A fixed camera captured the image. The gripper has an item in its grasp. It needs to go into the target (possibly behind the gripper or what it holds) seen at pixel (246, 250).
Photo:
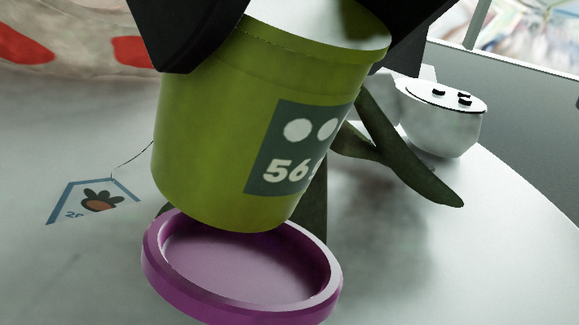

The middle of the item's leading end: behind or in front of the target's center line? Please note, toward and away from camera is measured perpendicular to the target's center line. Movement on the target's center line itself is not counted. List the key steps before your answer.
Bottom at (222, 186), target at (246, 250)
Gap along the axis ≈ 11.3 mm
Pushed straight in, it lands at (213, 225)
Its miss has a component of 17.1 px away from the viewer
Scale that way ≈ 1.95 px/mm
Offset = 17.1 / 1.95 = 8.8 mm
So: behind

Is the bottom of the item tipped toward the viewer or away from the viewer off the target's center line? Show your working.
If it were straight, the item would be seen about 65° from end-on
It's seen about 58° from end-on
Its top leans 65 - 58 = 7° toward the viewer, so its bottom points away from the viewer
So: away

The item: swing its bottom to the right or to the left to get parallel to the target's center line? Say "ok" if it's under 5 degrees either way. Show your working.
Bottom at (222, 186)
30 mm back along its center line: (262, 78)
If it were straight, that would be at (249, 69)
The difference has a component of 15.1 px to the right
At about 4.47 px/mm, that's 15.1 / 4.47 = 3.4 mm
Its top leans asin(3.4 / 30) = 7° that way, so its bottom points to the left
So: right

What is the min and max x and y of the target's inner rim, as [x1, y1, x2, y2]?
[160, 207, 329, 303]

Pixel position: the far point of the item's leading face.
(233, 152)

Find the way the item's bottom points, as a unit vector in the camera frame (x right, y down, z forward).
[-0.34, 0.76, 0.56]

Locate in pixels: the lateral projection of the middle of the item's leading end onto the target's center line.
(256, 210)

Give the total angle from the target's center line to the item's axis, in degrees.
9
